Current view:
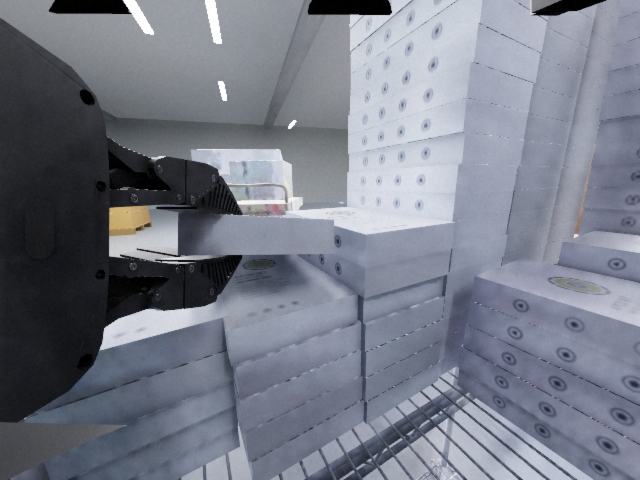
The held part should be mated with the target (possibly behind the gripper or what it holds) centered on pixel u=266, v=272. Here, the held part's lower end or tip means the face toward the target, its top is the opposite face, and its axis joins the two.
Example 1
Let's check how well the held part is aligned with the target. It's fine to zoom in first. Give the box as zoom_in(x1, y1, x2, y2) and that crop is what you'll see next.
zoom_in(40, 110, 410, 480)
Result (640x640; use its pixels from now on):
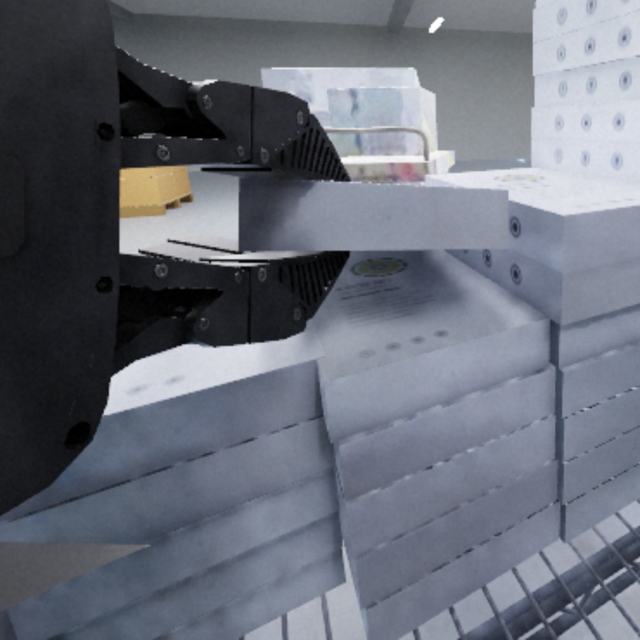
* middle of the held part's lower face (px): [367, 240]
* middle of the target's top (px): [392, 280]
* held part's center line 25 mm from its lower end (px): [367, 201]
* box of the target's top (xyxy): [287, 236, 550, 382]
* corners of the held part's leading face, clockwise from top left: [238, 252], [284, 235], [421, 235], [507, 249]
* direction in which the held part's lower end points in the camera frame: [-0.01, 1.00, 0.01]
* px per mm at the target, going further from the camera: 0.5
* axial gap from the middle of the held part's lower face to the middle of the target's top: 27.7 mm
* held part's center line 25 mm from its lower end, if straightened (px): [363, 202]
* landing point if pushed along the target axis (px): [370, 280]
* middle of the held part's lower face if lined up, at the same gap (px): [389, 240]
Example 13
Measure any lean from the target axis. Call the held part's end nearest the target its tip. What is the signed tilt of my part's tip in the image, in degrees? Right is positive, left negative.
-5°
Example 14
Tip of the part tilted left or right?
Left
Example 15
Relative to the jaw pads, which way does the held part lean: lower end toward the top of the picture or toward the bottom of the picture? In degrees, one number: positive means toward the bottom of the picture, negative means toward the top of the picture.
90
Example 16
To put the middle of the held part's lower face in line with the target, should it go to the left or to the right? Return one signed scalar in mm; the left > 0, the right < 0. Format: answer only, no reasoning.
-13.9
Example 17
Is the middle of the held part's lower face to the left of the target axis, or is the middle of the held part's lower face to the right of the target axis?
left
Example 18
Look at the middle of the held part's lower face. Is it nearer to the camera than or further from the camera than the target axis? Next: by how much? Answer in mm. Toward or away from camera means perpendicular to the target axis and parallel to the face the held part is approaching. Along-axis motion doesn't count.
Hard to tell from this view: probably between 6.0 mm nearer and 8.0 mm further. A closer look or another angle would help.
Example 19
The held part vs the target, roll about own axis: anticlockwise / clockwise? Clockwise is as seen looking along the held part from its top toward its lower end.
clockwise
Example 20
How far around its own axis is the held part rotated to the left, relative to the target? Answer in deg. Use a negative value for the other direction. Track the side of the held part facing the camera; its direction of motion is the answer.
7
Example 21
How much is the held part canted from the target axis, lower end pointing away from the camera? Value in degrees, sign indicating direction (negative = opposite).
-12
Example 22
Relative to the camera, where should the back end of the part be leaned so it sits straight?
Toward the camera
